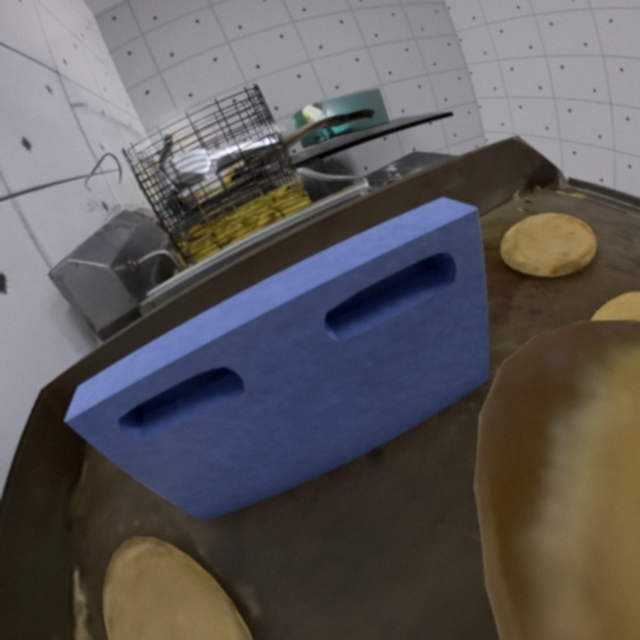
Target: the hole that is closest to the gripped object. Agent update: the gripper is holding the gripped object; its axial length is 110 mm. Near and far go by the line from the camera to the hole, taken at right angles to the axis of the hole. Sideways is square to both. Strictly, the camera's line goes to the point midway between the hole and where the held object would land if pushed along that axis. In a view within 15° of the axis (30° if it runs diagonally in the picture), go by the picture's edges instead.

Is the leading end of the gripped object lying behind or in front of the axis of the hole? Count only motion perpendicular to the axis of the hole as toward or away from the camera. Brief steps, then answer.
Leading end at (517, 356), hole at (395, 294)
Gap along the axis ≈ 47.7 mm
Pushed straight in, it lands at (386, 258)
Its miss has a component of 28.8 px toward the viewer
Scale that way ≈ 2.84 px/mm
Offset = 28.8 / 2.84 = 10.1 mm
Answer: In front
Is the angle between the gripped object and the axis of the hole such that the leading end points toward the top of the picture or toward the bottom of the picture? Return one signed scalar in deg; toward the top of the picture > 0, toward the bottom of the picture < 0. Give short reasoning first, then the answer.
Leading end at (517, 356)
20 mm back along its center line: (612, 425)
If it were straight, that would be at (605, 436)
The difference has a component of 11.9 px toward the top of the picture
At about 7.4 px/mm, that's 11.9 / 7.4 = 1.6 mm
Its back end leans asin(1.6 / 20) = 5° that way, so its leading end points toward the bottom of the picture
Answer: -5
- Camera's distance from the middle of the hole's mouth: 9.5 cm
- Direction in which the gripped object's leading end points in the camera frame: [-0.32, -0.40, 0.86]
